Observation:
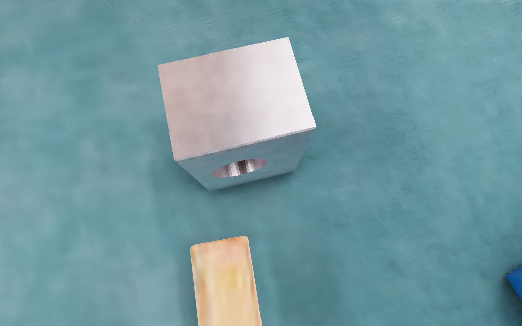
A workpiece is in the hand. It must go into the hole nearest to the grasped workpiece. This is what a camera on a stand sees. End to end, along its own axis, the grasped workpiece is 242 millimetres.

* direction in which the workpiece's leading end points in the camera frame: [-0.17, -0.96, 0.23]
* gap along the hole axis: 30.8 mm

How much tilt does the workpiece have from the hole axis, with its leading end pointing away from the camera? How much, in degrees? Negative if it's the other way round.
-1

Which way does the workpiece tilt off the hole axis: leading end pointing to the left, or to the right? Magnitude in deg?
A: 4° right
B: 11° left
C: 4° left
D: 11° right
A

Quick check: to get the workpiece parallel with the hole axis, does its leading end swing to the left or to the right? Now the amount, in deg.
left, 4°
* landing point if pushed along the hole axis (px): x=205, y=175
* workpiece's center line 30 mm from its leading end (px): x=228, y=311
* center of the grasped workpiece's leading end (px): x=219, y=240

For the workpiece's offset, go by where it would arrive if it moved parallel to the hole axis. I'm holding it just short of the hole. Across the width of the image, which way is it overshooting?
To the left.

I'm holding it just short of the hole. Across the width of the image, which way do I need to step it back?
To the right.
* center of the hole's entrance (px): x=239, y=168

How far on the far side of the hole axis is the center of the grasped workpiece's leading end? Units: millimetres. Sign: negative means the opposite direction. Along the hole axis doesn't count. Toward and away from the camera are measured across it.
-1.3
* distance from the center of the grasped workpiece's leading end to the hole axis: 16.5 mm
